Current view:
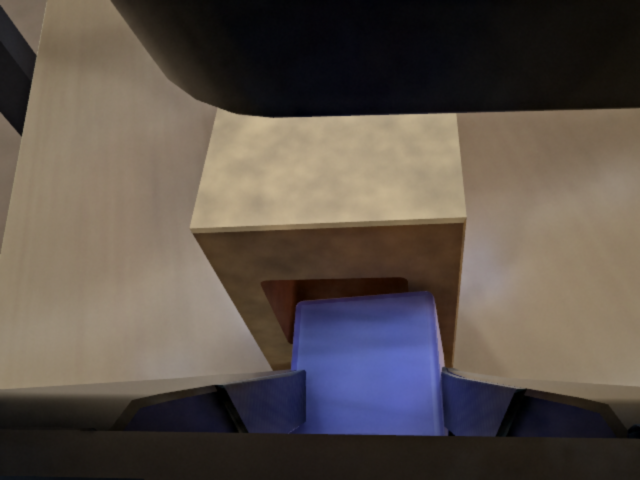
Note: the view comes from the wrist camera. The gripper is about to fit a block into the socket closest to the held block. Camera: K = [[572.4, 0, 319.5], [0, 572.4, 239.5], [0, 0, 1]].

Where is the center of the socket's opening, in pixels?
[341, 314]
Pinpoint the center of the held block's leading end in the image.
[374, 326]
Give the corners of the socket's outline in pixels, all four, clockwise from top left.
[258, 280], [407, 276], [411, 343], [289, 344]
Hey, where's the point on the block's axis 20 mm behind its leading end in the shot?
[374, 420]
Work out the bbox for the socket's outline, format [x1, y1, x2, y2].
[258, 276, 411, 344]
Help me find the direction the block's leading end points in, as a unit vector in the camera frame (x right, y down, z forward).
[0.05, -0.81, 0.58]
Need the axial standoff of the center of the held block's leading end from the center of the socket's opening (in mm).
1 mm
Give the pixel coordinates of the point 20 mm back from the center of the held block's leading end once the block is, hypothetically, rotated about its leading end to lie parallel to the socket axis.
[372, 421]
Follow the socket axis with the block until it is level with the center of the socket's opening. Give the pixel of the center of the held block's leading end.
[374, 323]
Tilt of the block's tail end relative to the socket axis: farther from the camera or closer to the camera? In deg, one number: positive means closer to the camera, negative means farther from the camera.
+1
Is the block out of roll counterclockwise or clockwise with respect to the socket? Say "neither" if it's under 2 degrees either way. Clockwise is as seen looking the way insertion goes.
counterclockwise
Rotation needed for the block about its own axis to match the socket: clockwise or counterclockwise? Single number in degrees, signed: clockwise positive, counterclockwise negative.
+5
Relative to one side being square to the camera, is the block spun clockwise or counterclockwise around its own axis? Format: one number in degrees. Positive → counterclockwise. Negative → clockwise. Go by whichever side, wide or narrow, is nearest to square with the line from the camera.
+9
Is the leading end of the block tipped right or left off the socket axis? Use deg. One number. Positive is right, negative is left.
-1
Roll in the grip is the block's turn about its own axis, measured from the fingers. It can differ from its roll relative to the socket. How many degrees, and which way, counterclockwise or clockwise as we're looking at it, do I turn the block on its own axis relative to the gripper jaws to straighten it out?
9 degrees clockwise
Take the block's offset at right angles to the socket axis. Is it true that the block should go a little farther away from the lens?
No
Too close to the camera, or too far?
Too far.
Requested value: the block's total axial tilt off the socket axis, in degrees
2 degrees
